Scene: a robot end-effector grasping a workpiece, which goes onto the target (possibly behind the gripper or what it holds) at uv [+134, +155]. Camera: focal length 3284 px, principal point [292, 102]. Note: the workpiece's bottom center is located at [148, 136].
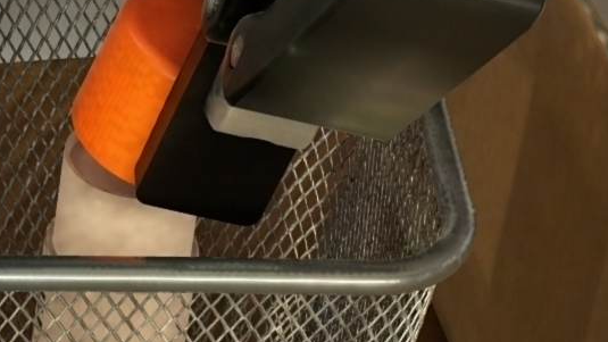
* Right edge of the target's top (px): [204, 165]
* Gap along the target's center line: 5.4 mm
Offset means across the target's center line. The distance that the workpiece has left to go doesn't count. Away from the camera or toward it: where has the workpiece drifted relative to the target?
Toward it
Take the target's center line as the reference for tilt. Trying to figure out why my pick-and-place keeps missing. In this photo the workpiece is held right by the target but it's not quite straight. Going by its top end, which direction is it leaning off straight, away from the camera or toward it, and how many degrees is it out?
Toward the camera, 4°
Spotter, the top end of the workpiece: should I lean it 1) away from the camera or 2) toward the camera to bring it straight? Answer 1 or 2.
1
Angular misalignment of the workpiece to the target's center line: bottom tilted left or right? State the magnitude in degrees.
Left, 15°
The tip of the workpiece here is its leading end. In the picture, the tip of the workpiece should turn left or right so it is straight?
right
